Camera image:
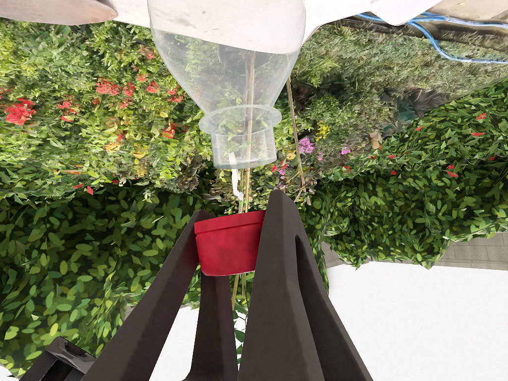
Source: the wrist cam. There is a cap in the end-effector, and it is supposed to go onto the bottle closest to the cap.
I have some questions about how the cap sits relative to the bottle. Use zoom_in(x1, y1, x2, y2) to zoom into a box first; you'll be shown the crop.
zoom_in(150, 110, 340, 300)
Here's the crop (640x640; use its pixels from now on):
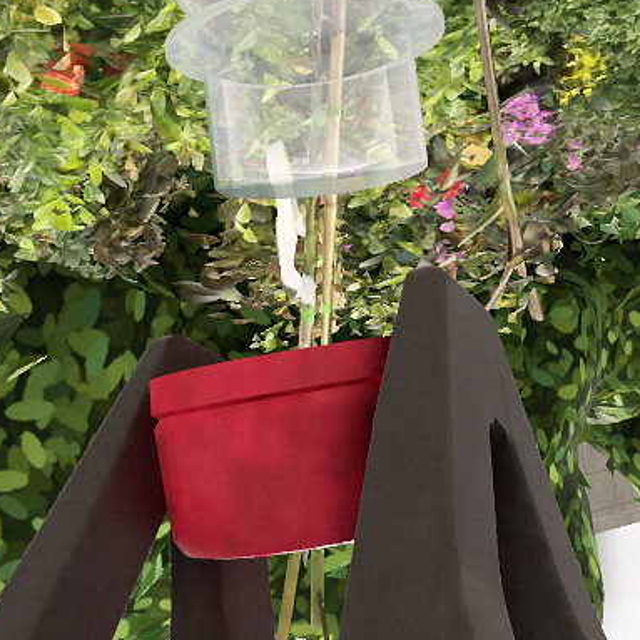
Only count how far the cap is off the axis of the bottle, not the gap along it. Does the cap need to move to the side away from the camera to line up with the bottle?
Yes
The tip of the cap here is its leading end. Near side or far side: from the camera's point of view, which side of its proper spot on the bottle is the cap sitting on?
Near side
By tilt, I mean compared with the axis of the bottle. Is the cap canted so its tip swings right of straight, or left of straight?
Left
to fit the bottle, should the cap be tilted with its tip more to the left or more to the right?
right
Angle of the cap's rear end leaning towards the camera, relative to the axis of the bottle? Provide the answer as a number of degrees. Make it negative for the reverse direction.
2
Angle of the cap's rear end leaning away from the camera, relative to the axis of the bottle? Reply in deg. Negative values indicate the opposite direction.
-2
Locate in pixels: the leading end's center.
(299, 358)
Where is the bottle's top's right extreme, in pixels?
(428, 165)
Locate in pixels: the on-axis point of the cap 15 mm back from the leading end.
(322, 499)
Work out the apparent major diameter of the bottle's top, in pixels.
215 px
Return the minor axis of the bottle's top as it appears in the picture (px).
41 px
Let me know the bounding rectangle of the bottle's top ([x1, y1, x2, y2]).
[214, 151, 427, 199]
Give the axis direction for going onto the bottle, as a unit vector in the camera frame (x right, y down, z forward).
[-0.12, -0.99, 0.09]
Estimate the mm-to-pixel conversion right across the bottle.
8.5
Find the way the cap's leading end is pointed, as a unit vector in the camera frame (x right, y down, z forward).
[-0.17, -0.98, 0.13]
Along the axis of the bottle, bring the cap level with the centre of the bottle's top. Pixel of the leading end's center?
(278, 167)
